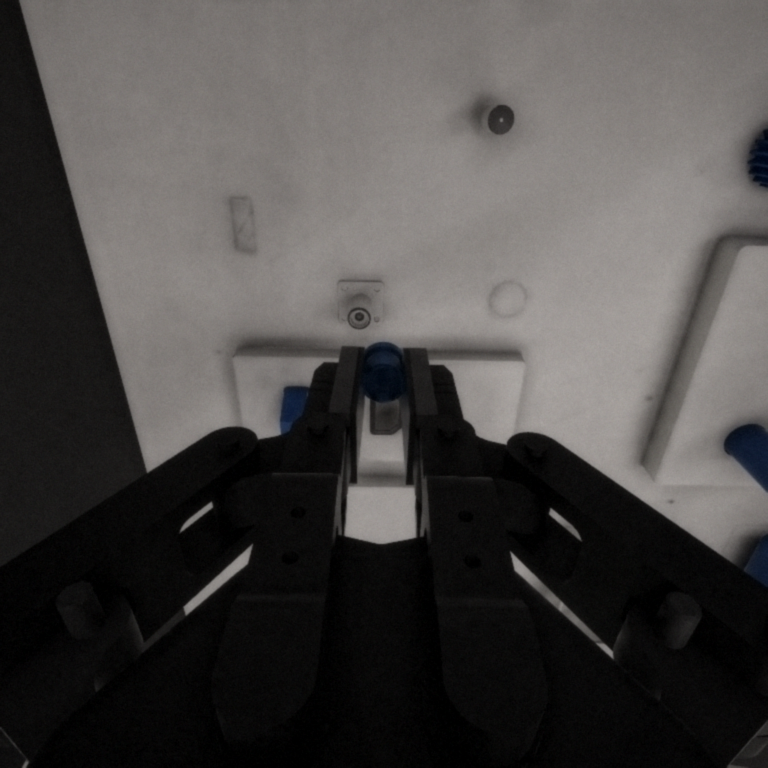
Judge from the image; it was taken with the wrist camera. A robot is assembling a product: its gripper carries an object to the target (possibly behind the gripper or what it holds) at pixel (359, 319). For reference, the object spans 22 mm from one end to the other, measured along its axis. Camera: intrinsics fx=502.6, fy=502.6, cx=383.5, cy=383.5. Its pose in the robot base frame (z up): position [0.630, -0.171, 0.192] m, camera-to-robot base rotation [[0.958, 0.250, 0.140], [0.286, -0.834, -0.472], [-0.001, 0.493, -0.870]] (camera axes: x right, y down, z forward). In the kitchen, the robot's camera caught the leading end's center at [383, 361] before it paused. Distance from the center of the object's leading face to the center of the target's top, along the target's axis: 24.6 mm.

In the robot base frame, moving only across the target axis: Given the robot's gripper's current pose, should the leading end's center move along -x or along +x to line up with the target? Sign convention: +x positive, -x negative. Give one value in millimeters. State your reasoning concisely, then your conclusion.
Move right ≈ -9.0 mm, along [0.98, 0.22, 0.00]
Move to the far side ≈ -3.9 mm, along [0.22, -0.98, 0.00]
x: -9.0 × 0.98 + -3.9 × 0.22 = -9.7 mm
Final answer: -9.7
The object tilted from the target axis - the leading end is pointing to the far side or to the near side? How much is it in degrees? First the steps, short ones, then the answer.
If it were straight, the object would be seen about 27° from end-on
It's seen about 27° from end-on
Its tail end leans 27 - 27 = 0°
Final answer: 0 deg
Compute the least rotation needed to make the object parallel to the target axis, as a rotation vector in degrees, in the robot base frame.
[0, 0, 0]
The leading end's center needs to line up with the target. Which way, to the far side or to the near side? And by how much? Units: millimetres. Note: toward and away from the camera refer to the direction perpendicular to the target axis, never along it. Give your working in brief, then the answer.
Leading end at [383, 361], target at [359, 319]
Gap along the axis ≈ 24.6 mm
Pushed straight on, it lands at [383, 330]
Its miss has a component of 10.0 px to the far side
Scale that way ≈ 2.57 px/mm
Offset = 10.0 / 2.57 = 3.9 mm
Final answer: near side, 3.9 mm
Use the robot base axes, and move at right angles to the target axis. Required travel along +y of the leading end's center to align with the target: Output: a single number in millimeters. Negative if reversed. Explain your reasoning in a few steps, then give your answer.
Move right ≈ -9.0 mm, along [0.98, 0.22, 0.00]
Move to the far side ≈ -3.9 mm, along [0.22, -0.98, 0.00]
y: -9.0 × 0.22 + -3.9 × -0.98 = 1.8 mm
Final answer: 1.8
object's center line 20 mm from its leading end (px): [382, 392]
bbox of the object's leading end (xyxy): [360, 341, 405, 380]
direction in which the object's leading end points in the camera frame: [0.00, -0.49, 0.87]
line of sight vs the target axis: 22 deg
